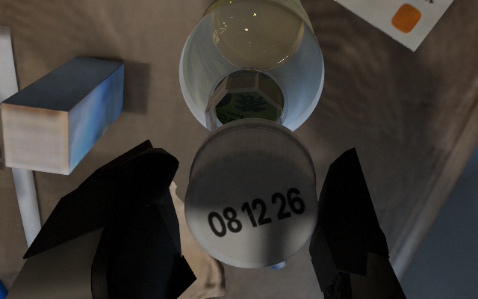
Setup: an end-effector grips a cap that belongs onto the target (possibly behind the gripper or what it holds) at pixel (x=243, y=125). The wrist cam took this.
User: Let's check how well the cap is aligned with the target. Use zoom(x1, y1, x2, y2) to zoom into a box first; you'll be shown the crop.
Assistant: zoom(160, 30, 420, 290)
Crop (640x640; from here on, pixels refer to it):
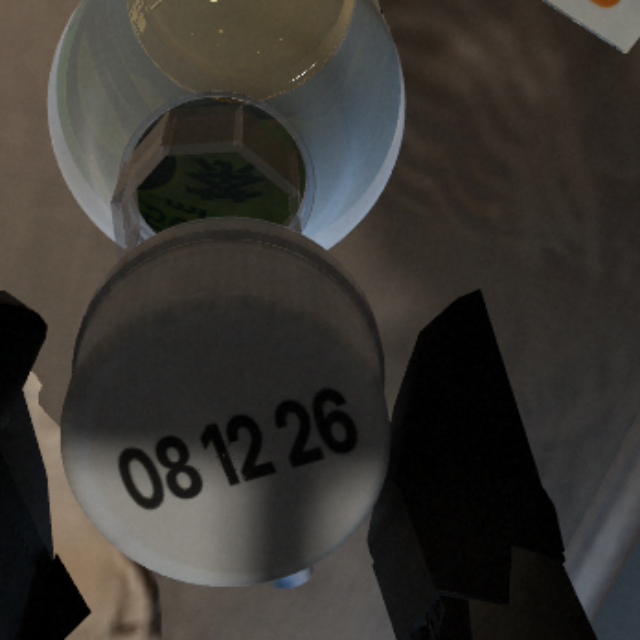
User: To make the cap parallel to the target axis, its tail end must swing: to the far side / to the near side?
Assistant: far side
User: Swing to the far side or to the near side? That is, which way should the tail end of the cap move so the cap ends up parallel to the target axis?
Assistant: far side
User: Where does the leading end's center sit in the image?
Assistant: (229,356)
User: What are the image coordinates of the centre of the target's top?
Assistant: (207,234)
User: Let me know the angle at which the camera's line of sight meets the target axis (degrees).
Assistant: 22°
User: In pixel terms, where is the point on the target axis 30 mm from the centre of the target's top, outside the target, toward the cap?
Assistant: (194,337)
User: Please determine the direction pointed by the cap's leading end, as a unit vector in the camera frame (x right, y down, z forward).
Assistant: [0.05, -0.37, 0.93]
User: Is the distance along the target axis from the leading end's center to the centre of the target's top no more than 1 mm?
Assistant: no
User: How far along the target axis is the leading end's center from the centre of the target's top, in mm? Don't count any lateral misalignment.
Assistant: 33 mm
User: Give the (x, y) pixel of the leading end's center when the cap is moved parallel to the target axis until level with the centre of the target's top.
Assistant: (235,239)
